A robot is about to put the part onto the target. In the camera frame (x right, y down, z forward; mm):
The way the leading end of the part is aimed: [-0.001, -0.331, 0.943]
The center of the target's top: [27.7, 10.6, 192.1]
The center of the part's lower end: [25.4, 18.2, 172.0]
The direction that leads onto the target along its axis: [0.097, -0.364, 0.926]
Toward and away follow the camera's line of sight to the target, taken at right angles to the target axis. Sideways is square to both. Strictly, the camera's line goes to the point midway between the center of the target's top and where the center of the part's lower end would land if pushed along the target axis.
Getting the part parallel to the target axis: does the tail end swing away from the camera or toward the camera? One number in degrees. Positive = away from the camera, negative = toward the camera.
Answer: +1.4
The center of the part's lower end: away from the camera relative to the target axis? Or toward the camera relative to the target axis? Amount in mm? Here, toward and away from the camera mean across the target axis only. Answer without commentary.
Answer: 0 mm
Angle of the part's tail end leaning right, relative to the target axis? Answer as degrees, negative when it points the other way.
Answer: +5.9
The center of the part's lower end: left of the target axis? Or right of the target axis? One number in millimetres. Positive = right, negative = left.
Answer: 0
